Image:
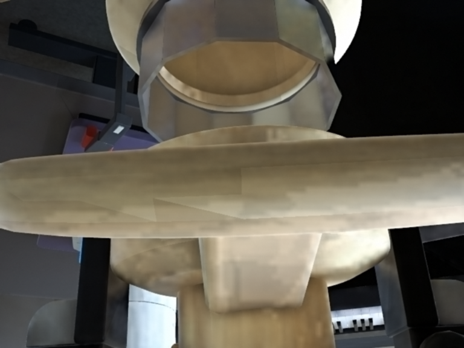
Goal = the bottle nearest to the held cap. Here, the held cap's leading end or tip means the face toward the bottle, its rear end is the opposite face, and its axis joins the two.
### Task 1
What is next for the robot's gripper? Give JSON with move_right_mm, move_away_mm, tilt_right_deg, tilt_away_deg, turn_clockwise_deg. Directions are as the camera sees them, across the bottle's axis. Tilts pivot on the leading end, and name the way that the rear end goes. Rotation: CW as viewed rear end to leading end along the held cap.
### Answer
{"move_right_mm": -0.3, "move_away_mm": 4.4, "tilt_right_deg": -1, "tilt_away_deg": -9, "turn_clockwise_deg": 0}
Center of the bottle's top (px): (239, 112)
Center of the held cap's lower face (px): (243, 183)
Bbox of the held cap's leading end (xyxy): [113, 123, 374, 221]
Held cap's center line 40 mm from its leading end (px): (255, 335)
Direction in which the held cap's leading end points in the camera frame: [-0.06, -0.92, 0.38]
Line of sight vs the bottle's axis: 51°
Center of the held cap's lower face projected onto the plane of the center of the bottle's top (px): (239, 103)
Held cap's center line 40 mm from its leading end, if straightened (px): (252, 331)
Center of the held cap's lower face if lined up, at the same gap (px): (243, 191)
